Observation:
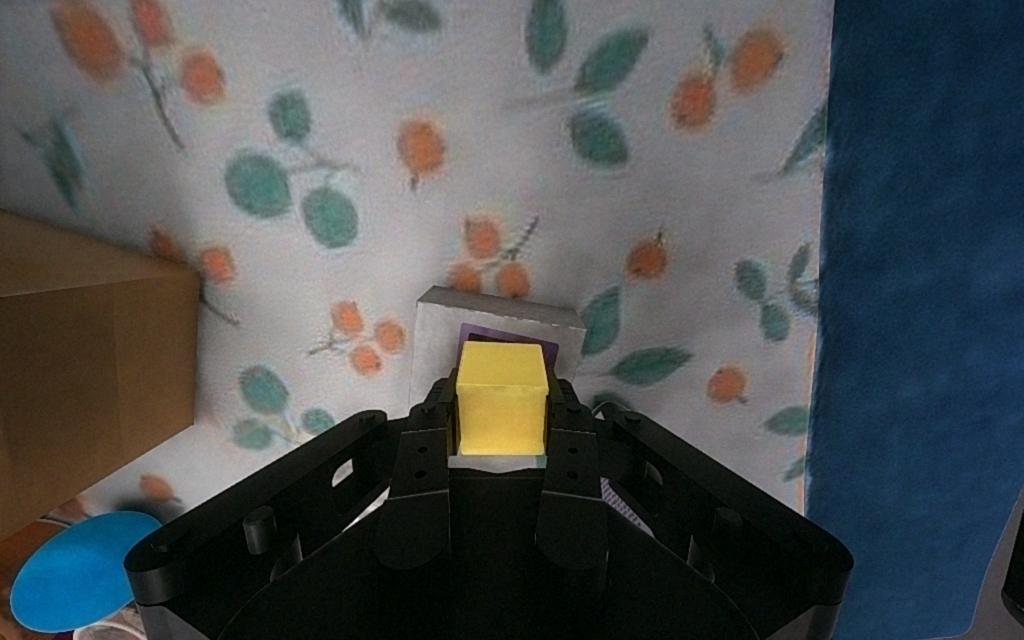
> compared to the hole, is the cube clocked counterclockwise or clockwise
counterclockwise
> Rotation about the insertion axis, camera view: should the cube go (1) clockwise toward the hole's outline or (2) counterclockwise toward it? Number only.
1
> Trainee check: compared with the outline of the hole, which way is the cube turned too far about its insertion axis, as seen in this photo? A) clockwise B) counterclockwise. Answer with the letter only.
B
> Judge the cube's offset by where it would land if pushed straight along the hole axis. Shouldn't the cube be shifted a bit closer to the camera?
No
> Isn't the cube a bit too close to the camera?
Yes
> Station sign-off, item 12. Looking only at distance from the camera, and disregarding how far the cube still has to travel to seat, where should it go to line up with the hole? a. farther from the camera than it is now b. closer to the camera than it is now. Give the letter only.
a
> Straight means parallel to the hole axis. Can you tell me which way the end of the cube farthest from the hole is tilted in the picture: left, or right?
Right
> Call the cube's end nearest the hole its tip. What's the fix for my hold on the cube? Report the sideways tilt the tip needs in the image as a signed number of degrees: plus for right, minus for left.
2°
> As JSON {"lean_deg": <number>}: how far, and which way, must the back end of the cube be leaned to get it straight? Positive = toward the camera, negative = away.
{"lean_deg": 6}
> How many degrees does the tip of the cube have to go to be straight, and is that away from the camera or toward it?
6°, away from the camera
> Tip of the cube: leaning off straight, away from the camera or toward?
Toward
